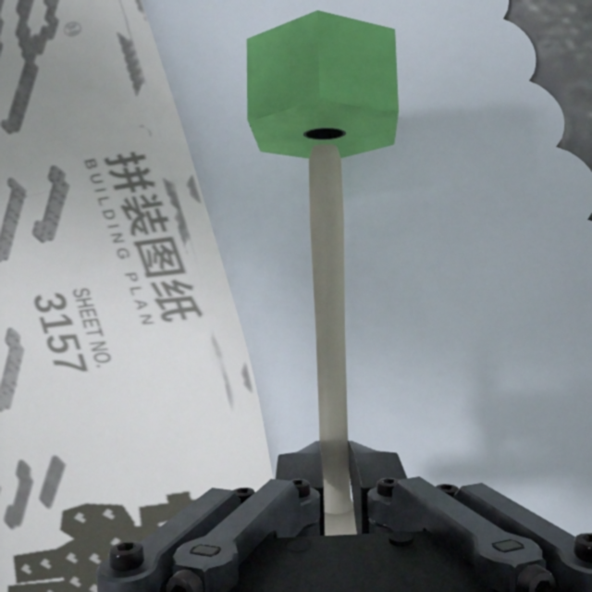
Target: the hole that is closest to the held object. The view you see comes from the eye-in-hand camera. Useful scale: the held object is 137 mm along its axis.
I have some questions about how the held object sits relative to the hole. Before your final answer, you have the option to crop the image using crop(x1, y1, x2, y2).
crop(220, 100, 420, 300)
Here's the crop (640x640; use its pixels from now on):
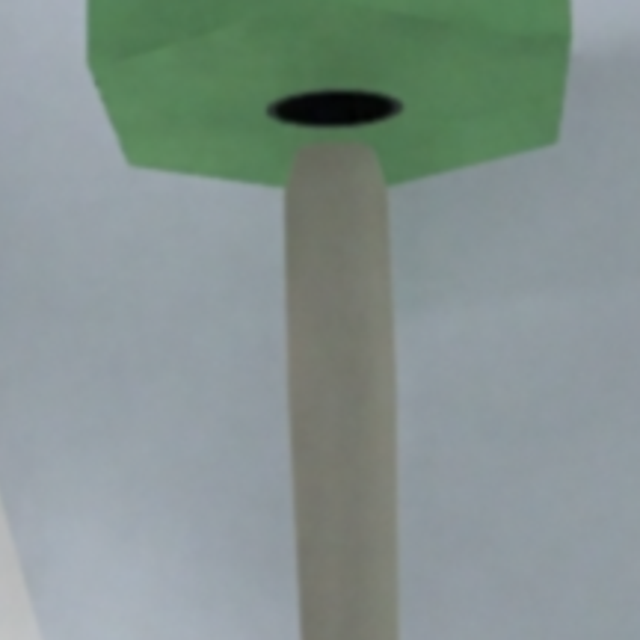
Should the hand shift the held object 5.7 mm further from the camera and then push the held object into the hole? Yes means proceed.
Yes. It's already straight, so go ahead.
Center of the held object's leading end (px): [334, 142]
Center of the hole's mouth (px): [334, 109]
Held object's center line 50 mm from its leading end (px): [348, 590]
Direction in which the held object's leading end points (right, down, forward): [-0.02, -0.99, 0.16]
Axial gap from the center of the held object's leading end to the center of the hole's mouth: 6.1 mm
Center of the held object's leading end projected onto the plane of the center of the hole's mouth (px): [332, 89]
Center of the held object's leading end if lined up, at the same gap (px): [336, 161]
